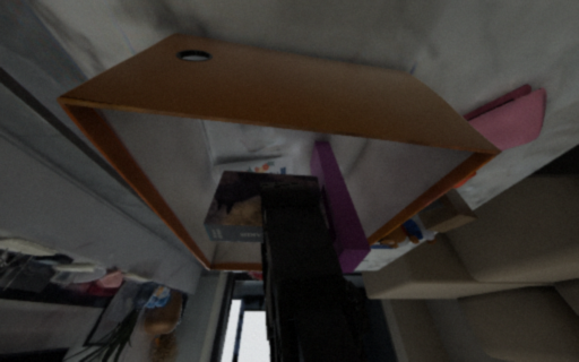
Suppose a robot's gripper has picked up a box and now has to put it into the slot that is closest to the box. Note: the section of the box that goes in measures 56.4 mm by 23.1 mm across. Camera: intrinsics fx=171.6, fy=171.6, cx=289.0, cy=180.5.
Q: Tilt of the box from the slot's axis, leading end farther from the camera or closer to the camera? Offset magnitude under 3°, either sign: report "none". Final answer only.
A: none
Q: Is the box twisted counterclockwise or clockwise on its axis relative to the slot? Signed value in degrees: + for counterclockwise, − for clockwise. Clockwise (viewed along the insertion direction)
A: -2
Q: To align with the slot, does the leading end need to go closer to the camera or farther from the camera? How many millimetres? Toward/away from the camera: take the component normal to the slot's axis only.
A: Can't tell exactly from this view: probably between 0.0 mm and 14.0 mm farther. A closer look or another angle would help.
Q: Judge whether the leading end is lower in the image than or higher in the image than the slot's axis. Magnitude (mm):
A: 7.2 mm higher
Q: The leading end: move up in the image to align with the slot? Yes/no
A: No
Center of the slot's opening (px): [325, 215]
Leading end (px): [319, 206]
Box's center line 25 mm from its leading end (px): [291, 205]
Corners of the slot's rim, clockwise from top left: [323, 183], [336, 237], [327, 254], [317, 200]
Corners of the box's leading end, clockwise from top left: [317, 175], [330, 228], [322, 244], [312, 192]
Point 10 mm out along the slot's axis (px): [314, 214]
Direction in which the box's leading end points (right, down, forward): [0.99, 0.06, 0.10]
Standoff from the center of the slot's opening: 6.4 mm
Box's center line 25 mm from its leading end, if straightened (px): [291, 205]
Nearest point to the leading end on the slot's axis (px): [318, 215]
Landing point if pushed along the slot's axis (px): [326, 207]
